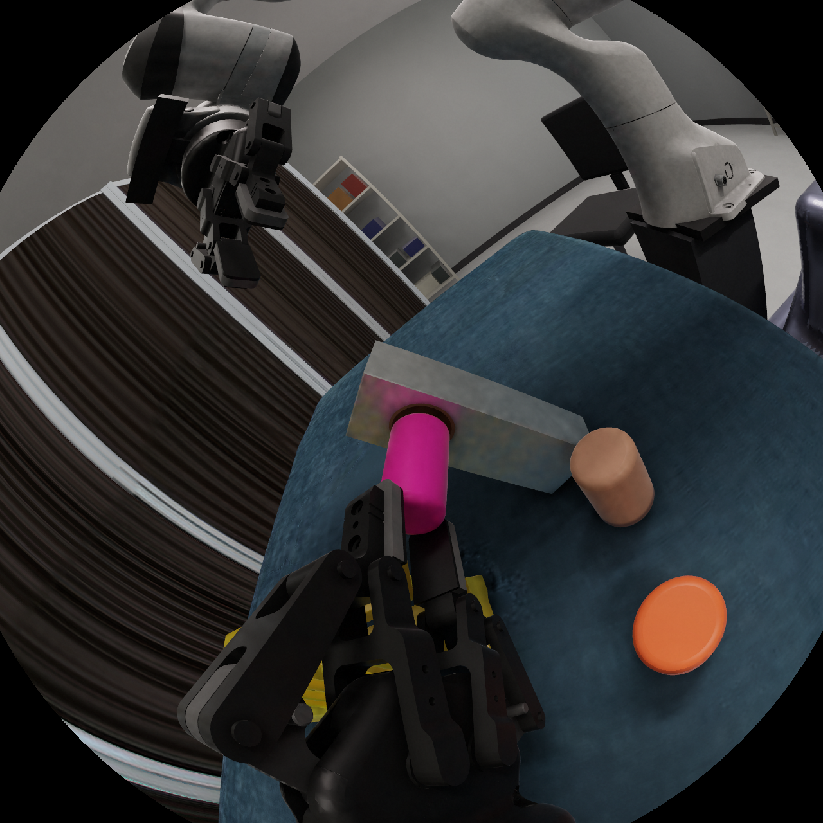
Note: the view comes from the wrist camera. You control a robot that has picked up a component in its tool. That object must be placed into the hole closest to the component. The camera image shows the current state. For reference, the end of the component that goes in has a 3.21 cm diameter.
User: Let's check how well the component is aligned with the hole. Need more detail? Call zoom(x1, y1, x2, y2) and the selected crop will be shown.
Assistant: zoom(290, 350, 510, 570)
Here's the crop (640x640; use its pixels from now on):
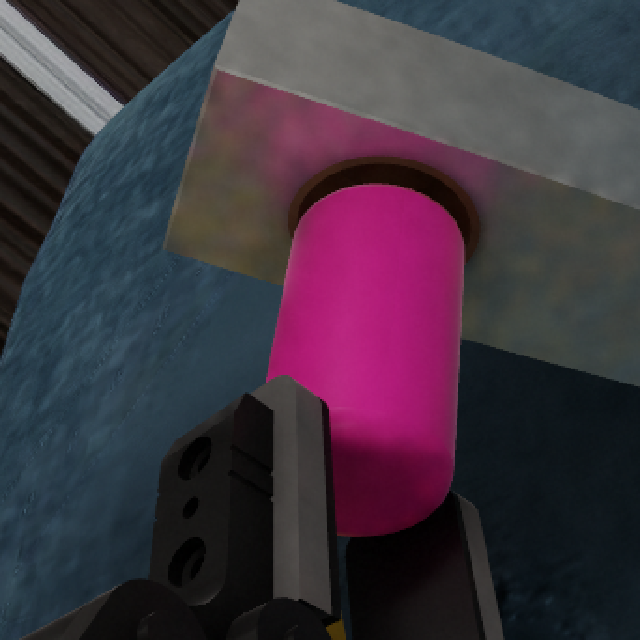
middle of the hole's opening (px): [383, 229]
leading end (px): [378, 251]
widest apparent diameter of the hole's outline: 174 px
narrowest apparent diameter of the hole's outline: 122 px
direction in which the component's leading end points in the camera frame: [0.06, -0.60, 0.80]
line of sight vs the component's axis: 41°
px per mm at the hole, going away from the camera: 3.7
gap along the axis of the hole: 7.6 mm
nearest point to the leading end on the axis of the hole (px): [380, 257]
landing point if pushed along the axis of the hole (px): [381, 222]
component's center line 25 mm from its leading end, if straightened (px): [366, 357]
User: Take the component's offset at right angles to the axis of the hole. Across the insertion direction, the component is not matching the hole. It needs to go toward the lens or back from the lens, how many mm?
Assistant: Back from the lens, 1.6 mm.
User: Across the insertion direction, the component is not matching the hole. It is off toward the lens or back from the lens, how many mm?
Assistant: Toward the lens, 1.6 mm.
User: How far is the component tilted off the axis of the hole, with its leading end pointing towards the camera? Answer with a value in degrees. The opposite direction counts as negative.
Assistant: -4
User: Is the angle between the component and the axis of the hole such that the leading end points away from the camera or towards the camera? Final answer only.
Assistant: away
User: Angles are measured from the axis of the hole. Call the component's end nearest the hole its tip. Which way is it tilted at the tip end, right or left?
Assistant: left
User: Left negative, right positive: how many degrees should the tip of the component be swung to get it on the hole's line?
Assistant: 2°
